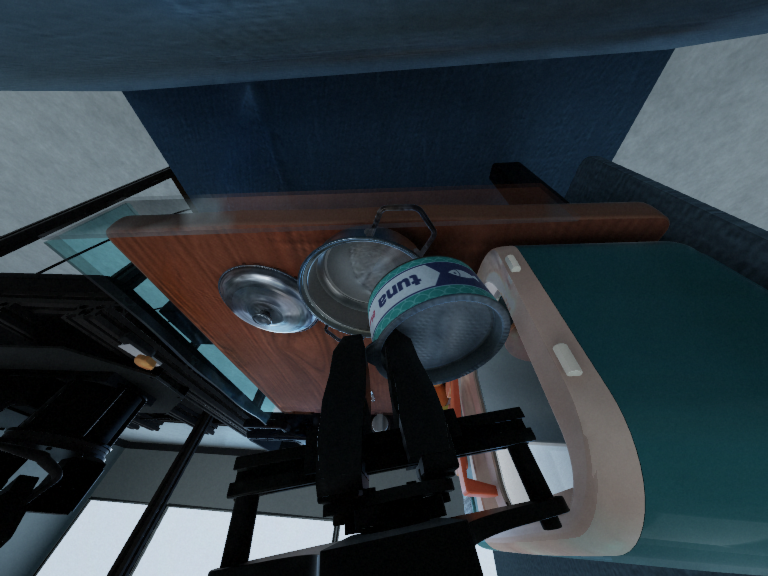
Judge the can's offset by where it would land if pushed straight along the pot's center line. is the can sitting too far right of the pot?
yes
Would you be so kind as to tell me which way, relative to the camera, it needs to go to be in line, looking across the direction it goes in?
Away from the camera
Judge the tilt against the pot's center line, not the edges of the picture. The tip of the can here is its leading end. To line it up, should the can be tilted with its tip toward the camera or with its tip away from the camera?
Tilt it 5.5° with its tip toward the camera.
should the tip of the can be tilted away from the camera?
no
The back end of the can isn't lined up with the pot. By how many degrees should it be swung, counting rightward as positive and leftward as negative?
-12.6°
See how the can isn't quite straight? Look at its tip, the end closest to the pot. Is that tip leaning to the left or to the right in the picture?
Left
